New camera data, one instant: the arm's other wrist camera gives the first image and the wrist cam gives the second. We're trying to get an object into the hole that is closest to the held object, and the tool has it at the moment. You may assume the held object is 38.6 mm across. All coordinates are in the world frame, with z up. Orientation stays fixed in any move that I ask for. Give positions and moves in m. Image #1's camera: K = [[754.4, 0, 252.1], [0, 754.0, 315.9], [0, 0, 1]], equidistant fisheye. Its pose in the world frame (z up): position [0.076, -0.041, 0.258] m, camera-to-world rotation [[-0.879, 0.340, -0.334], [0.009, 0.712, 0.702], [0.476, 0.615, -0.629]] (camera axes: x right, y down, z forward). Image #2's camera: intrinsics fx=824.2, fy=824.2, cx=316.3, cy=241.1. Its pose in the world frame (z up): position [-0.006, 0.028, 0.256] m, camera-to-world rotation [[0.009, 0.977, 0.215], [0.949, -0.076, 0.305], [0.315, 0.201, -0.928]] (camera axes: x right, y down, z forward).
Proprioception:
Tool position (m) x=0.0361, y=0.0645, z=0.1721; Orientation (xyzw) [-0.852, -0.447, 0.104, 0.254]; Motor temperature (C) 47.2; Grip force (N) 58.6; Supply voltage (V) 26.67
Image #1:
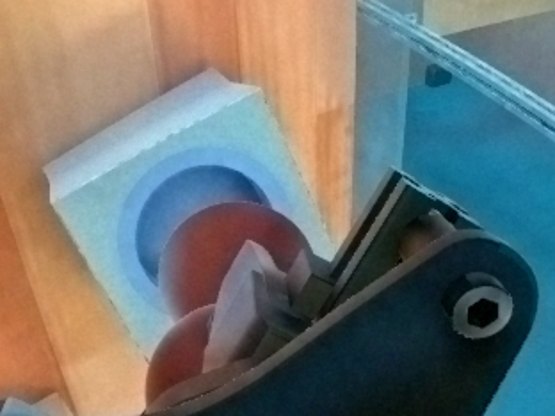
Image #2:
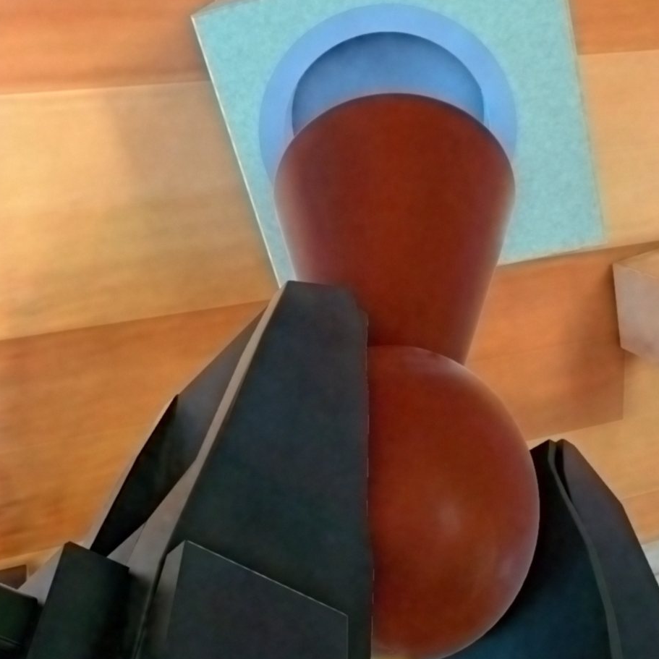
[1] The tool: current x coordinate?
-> 0.0361 m
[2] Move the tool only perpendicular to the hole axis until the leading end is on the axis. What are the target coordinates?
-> x=0.0359, y=0.0629, z=0.1714
